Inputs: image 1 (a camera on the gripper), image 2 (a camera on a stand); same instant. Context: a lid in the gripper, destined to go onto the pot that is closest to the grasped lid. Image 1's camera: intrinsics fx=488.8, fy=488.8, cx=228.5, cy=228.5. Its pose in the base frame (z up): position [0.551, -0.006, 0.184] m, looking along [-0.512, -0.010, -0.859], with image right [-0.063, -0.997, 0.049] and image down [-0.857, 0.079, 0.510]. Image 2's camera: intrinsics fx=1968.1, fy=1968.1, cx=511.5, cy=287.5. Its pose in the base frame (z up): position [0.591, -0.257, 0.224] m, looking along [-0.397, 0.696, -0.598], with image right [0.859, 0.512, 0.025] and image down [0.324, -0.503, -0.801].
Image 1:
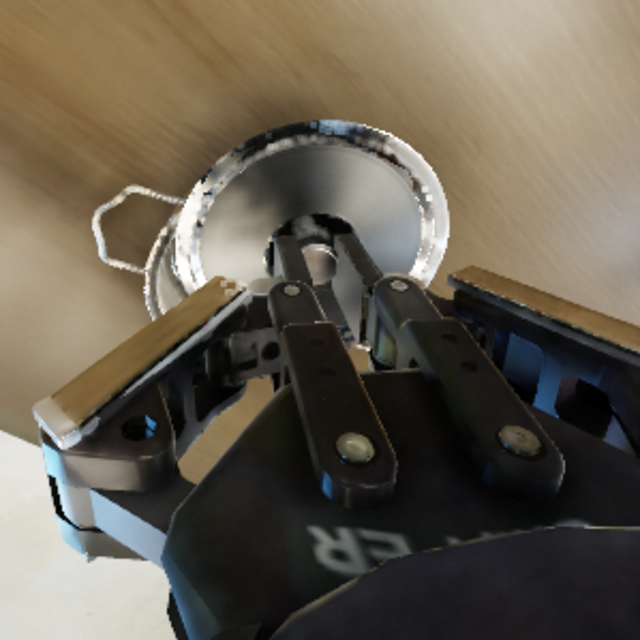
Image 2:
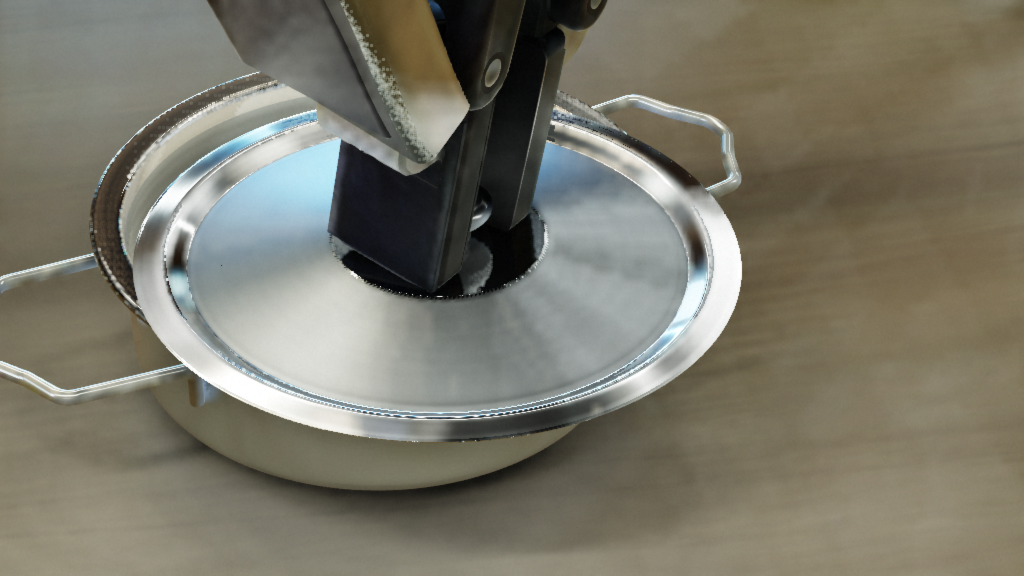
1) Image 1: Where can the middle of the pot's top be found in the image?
x=271, y=289
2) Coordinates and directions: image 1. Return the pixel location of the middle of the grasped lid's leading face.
x=310, y=248
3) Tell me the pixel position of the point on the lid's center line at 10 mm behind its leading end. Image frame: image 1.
x=315, y=264
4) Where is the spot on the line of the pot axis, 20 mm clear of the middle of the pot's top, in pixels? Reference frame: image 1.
x=278, y=324
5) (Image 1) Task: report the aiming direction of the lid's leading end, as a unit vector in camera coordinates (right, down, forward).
[-0.03, -0.52, 0.85]
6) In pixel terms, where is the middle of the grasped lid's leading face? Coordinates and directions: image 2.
x=438, y=257
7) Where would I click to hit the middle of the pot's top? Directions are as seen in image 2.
x=381, y=198
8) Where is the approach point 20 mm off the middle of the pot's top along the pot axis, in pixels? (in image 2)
x=379, y=99
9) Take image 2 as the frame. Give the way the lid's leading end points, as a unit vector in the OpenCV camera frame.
[-0.03, 0.81, 0.58]
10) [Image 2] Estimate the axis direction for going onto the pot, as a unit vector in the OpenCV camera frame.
[-0.03, 0.80, 0.60]
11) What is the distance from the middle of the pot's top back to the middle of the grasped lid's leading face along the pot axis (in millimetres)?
4.2 mm
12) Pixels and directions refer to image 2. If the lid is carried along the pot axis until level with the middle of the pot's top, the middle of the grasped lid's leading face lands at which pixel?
x=438, y=278
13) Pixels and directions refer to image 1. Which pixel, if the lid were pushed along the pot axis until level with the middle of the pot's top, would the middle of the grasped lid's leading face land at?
x=308, y=242
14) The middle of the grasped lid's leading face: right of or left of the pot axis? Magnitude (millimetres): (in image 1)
right, 18.3 mm
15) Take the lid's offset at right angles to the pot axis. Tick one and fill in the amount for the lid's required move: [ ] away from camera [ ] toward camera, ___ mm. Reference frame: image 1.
Away from camera, 17.5 mm
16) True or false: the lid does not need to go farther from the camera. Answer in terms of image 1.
False
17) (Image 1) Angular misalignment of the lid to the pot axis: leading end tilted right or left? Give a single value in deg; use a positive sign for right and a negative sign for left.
1
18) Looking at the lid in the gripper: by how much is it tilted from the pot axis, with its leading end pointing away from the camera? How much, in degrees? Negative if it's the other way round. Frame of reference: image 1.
0
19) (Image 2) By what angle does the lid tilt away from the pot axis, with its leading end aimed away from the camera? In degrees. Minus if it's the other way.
-1
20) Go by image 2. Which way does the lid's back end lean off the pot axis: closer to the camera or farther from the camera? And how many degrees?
farther, 1°
